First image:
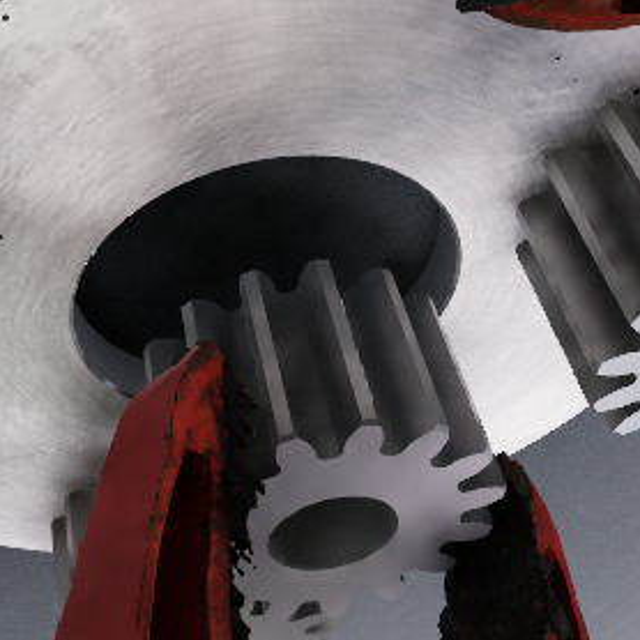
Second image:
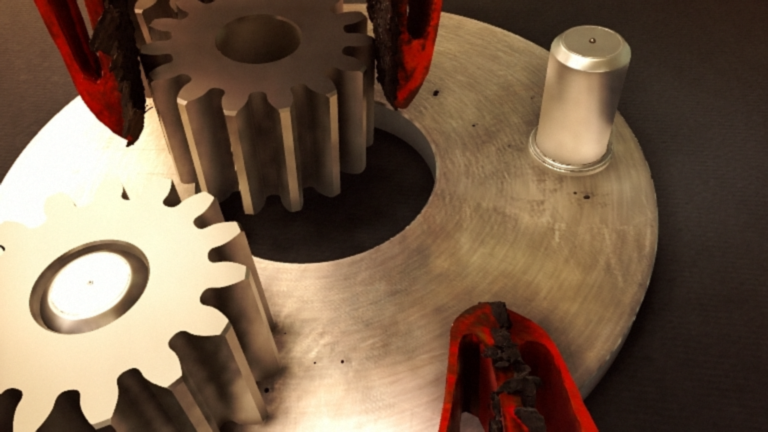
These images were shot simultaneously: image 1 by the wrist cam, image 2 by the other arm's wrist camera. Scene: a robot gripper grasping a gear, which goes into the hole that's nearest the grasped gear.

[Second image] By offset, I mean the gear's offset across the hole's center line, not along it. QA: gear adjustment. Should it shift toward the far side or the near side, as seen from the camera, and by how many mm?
Near side, 6.4 mm
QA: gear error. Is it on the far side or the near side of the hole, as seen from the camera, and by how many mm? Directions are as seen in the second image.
Far side, 6.4 mm
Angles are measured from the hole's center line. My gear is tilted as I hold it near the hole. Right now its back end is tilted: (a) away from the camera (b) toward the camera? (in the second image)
b
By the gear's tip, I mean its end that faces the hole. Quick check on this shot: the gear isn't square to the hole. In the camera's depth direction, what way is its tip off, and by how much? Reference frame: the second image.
Away from the camera, 3°
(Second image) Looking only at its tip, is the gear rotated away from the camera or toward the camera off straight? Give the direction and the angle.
Away from the camera, 3°
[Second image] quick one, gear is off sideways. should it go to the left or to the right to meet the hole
to the right
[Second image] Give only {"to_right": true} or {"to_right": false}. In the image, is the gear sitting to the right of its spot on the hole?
{"to_right": false}
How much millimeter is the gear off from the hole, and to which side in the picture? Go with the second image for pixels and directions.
7.8 mm to the left
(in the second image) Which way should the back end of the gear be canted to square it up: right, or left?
It should be canted left.
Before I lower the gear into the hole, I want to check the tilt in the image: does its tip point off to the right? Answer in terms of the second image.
No
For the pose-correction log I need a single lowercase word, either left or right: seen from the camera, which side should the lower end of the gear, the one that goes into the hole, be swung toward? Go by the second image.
right
